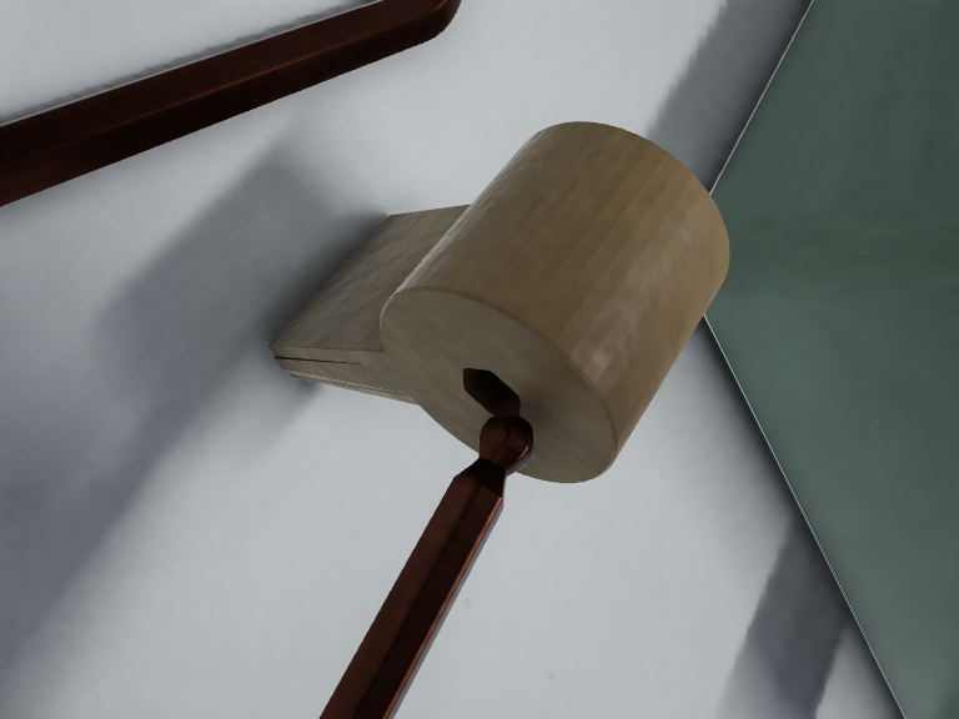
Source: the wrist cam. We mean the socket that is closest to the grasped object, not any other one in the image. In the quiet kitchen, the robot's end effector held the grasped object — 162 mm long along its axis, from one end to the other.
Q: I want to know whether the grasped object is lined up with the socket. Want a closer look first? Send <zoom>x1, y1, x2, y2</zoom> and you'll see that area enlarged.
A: <zoom>400, 280, 660, 540</zoom>
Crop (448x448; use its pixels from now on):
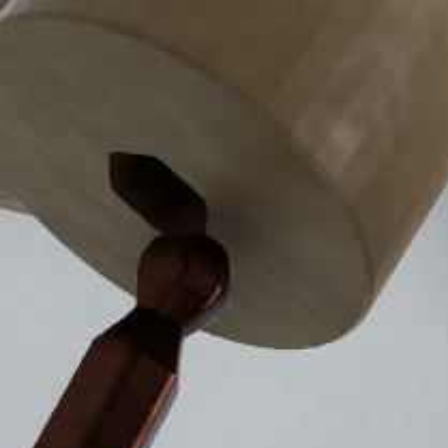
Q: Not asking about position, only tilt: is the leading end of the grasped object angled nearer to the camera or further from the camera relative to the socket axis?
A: nearer
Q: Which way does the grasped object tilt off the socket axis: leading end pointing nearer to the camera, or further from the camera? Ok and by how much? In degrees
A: nearer, 5°
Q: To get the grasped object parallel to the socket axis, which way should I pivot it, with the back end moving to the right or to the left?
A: left
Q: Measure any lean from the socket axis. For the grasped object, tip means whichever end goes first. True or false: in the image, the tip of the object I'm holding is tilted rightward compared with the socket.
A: False
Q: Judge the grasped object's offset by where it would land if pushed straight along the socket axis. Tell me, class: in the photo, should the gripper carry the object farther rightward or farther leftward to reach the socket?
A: It should carry it farther leftward.
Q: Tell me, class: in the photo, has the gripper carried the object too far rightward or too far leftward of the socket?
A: It has carried it too far rightward.
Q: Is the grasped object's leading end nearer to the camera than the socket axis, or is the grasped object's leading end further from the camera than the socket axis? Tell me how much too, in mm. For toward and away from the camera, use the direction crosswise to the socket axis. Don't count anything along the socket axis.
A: nearer, 2.5 mm
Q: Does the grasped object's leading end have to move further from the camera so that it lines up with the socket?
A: yes
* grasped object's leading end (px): [203, 243]
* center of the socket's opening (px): [157, 195]
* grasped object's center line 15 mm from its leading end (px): [123, 388]
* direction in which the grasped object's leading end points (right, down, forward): [0.46, -0.78, 0.42]
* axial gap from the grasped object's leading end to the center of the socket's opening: 2.5 mm
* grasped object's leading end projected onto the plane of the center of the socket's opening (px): [218, 221]
